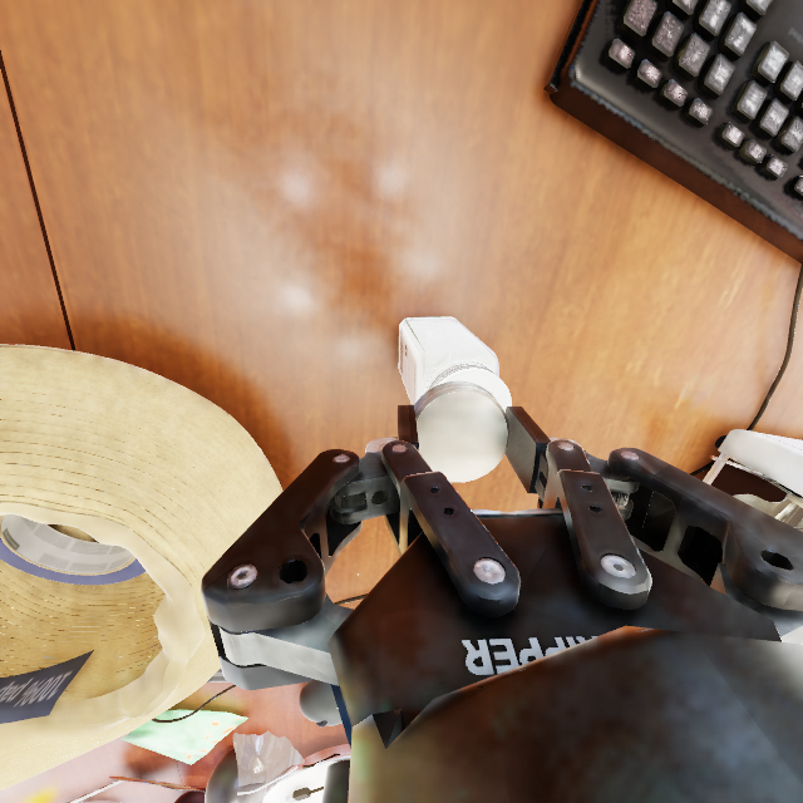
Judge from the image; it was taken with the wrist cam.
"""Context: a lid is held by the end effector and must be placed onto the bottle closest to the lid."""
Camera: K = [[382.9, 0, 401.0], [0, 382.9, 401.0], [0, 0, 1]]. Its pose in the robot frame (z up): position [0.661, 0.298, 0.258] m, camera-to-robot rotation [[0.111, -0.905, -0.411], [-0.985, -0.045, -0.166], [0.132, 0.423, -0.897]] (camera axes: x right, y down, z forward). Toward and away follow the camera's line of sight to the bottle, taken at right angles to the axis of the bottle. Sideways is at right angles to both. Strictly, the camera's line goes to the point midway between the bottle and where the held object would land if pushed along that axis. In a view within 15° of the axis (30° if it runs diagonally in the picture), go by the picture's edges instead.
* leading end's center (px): [455, 428]
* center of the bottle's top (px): [471, 411]
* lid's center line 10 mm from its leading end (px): [459, 435]
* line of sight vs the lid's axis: 21 degrees
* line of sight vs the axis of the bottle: 32 degrees
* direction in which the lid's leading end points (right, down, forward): [-0.04, -0.25, 0.97]
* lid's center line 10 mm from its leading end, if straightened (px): [461, 439]
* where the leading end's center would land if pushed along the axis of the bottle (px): [452, 422]

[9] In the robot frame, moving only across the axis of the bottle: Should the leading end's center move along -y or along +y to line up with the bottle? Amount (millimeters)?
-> -y, 7.9 mm

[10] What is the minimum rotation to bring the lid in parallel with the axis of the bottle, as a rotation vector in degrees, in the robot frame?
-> [6, -10, 0]

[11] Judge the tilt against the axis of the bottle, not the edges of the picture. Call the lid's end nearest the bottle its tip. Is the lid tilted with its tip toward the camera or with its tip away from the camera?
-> It's tilted 12° with its tip away from the camera.

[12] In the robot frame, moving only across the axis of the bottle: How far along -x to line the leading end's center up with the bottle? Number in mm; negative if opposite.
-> -6.3

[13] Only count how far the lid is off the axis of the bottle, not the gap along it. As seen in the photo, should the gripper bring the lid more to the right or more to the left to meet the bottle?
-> It should bring it more to the right.
